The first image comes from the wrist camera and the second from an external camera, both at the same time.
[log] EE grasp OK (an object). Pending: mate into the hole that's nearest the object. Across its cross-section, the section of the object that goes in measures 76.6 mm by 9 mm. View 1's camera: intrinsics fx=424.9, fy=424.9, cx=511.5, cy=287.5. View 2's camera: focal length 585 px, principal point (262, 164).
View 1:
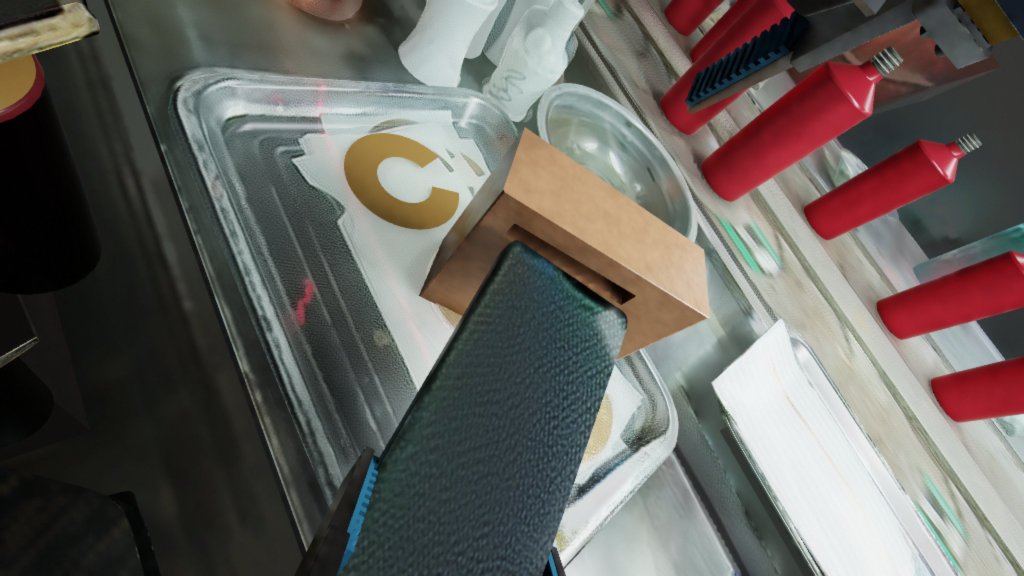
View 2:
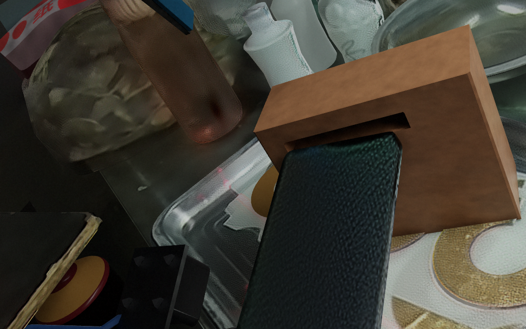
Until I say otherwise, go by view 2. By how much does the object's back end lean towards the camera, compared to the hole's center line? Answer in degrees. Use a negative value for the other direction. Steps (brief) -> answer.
If it were straight, the object would be seen about 40° from end-on
It's seen about 55° from end-on
Its back end leans 55 - 40 = 15° farther from the camera, so its leading end points closer to the camera
So: -15
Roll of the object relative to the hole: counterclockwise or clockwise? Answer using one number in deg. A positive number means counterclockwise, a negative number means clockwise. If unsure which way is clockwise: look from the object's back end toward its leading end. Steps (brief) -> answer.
Across its leading end, its midline runs from (292, 153) to (397, 134)
Matched to the hole, that would run from (291, 151) to (398, 136)
So it's rolled about 3° counterclockwise
So: 3
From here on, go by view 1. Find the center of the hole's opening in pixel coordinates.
(571, 267)
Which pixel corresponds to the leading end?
(570, 279)
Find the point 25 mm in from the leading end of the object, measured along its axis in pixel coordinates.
(552, 319)
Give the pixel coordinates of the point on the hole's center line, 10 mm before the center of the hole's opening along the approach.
(569, 281)
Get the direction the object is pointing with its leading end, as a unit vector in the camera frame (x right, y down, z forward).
[0.42, -0.79, 0.45]
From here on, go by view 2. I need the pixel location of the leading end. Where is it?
(341, 144)
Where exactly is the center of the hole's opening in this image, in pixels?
(343, 135)
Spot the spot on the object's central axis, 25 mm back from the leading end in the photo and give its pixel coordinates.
(334, 179)
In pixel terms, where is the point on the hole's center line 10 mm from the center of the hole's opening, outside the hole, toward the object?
(341, 146)
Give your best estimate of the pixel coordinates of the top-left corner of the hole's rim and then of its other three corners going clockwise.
(282, 143), (403, 111), (410, 127), (290, 157)
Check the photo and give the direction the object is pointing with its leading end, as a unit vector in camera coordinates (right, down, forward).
[0.24, -0.82, 0.52]
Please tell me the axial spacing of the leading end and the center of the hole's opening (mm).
8.9
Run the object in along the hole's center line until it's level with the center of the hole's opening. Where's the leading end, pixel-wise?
(343, 135)
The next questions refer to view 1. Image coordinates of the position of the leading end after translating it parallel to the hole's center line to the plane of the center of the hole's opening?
(572, 266)
